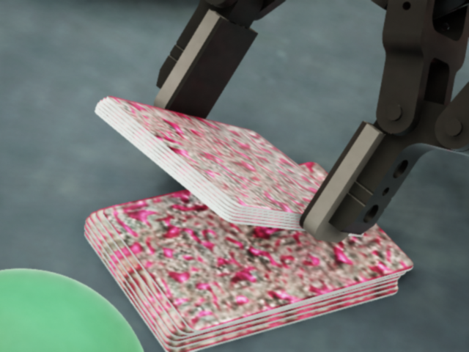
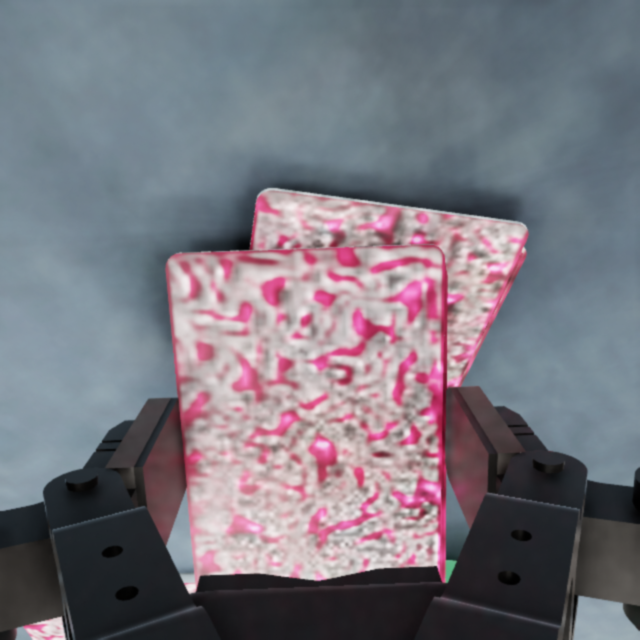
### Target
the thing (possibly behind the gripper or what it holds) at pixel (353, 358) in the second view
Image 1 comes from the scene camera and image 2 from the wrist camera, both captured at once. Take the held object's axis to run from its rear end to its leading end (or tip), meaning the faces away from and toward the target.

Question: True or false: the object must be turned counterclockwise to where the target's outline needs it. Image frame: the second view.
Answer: False

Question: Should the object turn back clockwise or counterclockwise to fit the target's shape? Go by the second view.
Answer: clockwise

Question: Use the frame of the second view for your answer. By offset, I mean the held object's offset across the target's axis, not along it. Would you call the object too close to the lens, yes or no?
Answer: No

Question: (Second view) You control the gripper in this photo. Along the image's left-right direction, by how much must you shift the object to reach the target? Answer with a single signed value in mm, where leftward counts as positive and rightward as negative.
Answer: -9.7 mm

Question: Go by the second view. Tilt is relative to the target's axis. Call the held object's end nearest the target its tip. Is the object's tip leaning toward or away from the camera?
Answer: It's leaning away from the camera.

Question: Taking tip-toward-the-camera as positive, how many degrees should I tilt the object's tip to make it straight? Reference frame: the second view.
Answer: 27 degrees

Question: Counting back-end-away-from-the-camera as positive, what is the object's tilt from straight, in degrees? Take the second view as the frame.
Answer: -27 degrees
